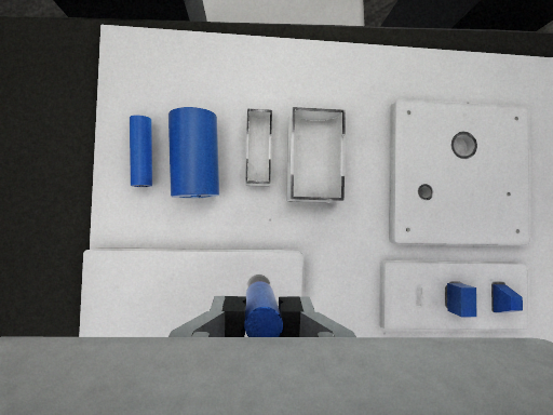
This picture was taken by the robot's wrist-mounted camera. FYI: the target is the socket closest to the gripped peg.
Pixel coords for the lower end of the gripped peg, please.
[259, 294]
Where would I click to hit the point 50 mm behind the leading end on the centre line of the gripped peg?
[263, 325]
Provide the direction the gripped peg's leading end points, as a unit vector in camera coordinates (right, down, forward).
[-0.09, 0.03, 1.00]
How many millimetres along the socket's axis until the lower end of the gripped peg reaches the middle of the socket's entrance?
Hard to tell when looking along the axis: about 37 to 61 mm. A look from the side would settle it.
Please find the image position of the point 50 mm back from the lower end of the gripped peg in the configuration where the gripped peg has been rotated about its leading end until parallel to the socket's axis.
[263, 323]
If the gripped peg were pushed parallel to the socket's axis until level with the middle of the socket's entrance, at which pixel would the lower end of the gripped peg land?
[257, 280]
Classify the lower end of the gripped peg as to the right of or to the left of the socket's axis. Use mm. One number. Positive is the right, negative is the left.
-0.6
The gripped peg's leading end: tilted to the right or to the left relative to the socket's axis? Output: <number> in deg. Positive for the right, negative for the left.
0
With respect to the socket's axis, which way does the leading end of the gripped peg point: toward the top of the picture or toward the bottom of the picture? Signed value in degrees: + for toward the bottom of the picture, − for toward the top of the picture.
-1
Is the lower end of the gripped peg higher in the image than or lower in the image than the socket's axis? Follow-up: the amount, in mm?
Higher, 4.0 mm
